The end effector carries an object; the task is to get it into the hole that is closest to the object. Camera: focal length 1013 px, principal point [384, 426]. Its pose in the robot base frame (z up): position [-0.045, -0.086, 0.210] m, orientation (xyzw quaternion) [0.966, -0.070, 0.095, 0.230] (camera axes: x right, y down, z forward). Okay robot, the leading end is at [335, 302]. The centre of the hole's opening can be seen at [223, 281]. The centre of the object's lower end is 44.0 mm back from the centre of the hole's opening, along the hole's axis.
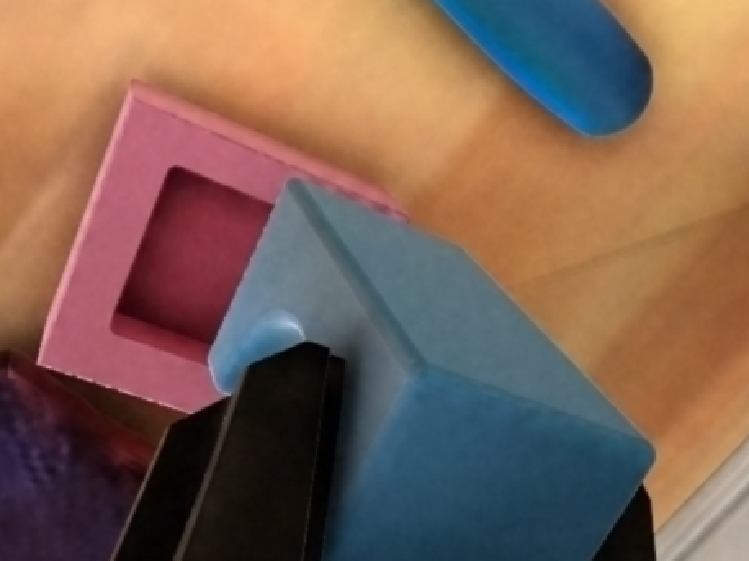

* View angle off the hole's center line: 18 degrees
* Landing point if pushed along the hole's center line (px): [294, 225]
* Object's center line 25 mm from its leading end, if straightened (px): [369, 366]
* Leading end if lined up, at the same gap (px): [245, 372]
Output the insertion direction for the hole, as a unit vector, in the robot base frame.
[0.00, 0.00, -1.00]
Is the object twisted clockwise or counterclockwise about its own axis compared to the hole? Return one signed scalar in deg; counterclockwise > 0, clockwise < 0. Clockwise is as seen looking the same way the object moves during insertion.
-1
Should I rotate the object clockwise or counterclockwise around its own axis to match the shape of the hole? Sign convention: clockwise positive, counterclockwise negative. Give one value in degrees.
-1
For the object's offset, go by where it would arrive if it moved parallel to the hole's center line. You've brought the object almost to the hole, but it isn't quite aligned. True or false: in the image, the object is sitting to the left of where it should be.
False
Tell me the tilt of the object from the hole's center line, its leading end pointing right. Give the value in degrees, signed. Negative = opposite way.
-2
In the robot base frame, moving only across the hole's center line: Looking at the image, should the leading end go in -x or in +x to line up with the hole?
-x
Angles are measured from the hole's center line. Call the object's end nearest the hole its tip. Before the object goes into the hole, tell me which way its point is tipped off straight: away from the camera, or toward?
Toward
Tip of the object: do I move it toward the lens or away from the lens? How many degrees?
Away from the lens, 5°
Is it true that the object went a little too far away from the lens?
No
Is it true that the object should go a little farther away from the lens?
Yes
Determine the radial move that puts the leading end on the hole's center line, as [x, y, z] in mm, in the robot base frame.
[-14.6, -8.5, 0.0]
